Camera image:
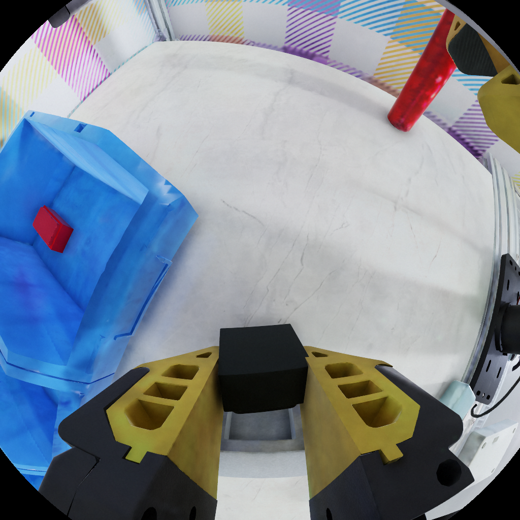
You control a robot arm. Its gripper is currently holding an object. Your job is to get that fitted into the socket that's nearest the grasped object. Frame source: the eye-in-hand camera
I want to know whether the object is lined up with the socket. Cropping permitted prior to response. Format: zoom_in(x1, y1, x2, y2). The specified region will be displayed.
zoom_in(200, 320, 350, 470)
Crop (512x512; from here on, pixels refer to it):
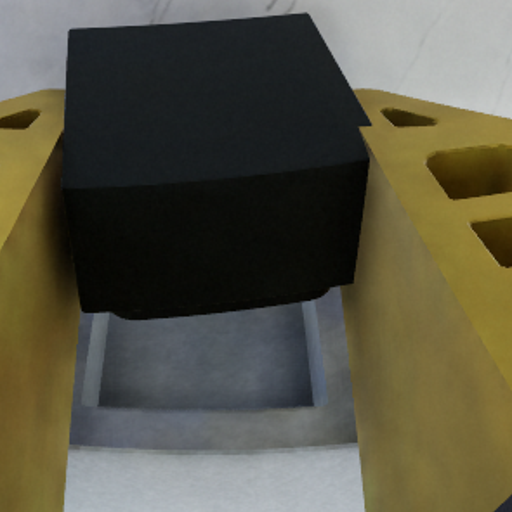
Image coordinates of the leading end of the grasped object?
(208, 238)
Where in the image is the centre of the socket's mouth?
(204, 319)
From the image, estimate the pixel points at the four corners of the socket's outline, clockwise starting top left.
(104, 239), (306, 238), (328, 405), (80, 405)
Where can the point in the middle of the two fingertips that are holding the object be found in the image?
(209, 124)
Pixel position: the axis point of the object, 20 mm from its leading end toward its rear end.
(207, 118)
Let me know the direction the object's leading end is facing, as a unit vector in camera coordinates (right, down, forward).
[0.01, 0.98, 0.20]
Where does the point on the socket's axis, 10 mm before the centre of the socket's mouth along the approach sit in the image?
(204, 280)
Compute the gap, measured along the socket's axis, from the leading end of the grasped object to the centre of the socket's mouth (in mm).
21.5 mm
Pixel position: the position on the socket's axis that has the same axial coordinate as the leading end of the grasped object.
(203, 228)
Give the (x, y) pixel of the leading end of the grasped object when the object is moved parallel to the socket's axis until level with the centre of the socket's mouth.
(209, 328)
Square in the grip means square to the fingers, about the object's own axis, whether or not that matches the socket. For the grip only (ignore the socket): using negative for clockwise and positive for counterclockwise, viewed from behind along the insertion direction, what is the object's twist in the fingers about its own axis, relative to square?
8°
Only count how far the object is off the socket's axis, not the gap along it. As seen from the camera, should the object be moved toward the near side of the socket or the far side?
far
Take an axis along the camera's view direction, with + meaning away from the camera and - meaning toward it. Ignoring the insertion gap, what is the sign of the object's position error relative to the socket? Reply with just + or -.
-
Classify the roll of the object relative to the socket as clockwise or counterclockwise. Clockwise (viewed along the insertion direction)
counterclockwise
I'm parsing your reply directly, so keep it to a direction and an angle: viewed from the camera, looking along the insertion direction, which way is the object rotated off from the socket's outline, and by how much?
counterclockwise 8°
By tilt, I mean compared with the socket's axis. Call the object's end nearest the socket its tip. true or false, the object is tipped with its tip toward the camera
true
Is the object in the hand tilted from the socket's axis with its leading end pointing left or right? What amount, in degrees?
0°
